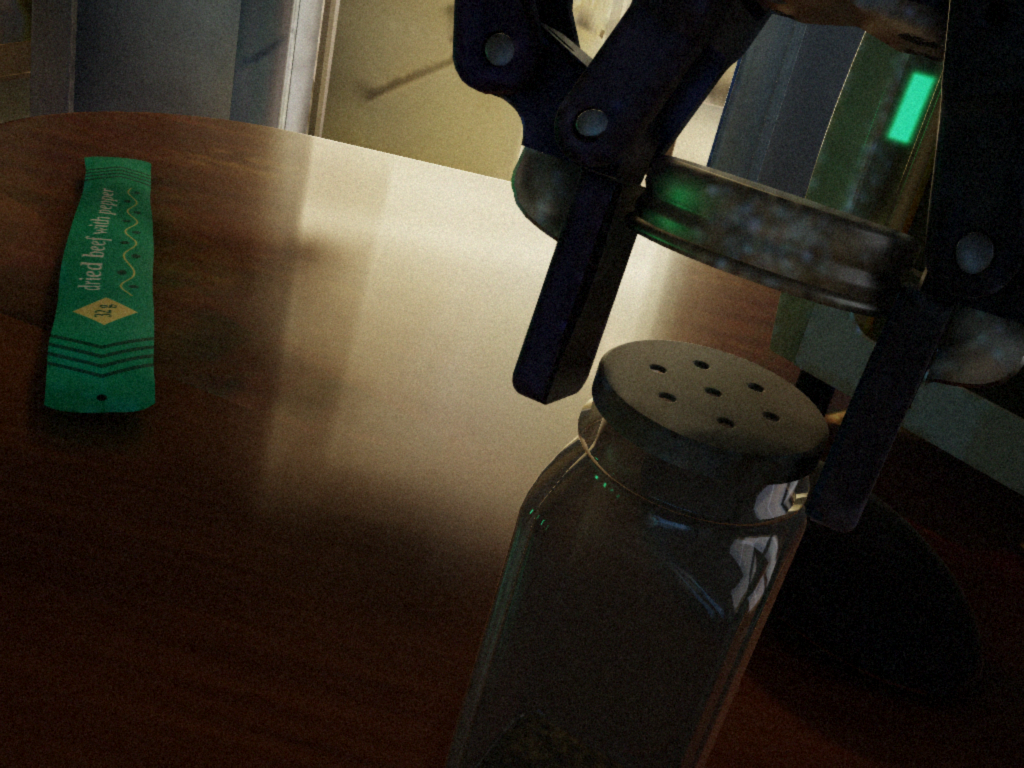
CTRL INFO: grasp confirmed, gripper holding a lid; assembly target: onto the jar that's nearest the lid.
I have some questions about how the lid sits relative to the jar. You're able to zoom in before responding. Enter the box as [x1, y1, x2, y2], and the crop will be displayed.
[490, 70, 960, 540]
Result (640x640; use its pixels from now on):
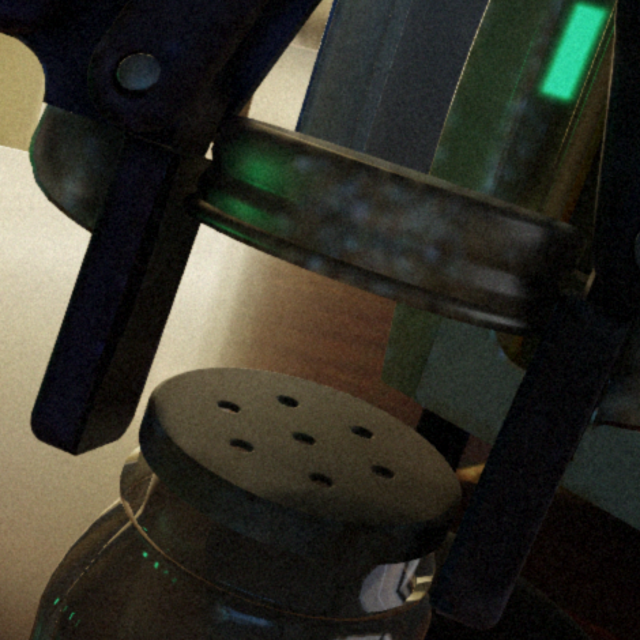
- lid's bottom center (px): (360, 268)
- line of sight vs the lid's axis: 85 deg
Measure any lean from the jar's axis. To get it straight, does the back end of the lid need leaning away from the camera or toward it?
Toward the camera
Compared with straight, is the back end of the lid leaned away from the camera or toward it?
Away from the camera
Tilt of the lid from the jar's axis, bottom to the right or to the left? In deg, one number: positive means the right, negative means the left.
-3
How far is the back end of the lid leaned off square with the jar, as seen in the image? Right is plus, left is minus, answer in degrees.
3°
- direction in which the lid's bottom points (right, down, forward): [-0.30, 0.92, 0.26]
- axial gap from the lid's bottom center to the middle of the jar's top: 23.7 mm
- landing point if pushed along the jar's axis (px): (303, 444)
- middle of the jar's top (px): (306, 437)
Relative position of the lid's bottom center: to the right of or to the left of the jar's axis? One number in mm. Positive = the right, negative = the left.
-0.1
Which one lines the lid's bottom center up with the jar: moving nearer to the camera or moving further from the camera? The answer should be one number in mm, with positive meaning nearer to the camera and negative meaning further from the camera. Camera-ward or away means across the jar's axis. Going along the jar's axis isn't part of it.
-2.5
